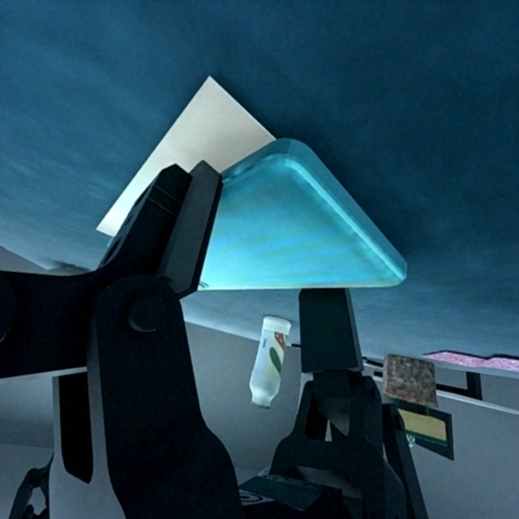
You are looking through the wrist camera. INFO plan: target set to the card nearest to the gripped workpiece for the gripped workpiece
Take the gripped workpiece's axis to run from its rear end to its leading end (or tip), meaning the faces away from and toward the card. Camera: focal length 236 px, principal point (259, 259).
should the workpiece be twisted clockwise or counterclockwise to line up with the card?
counterclockwise
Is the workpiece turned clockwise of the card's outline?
Yes.
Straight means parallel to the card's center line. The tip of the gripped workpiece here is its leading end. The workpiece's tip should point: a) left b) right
a
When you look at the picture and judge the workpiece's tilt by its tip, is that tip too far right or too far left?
The tip is too far right.
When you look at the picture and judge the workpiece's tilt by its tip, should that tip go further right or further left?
The tip should go further left.
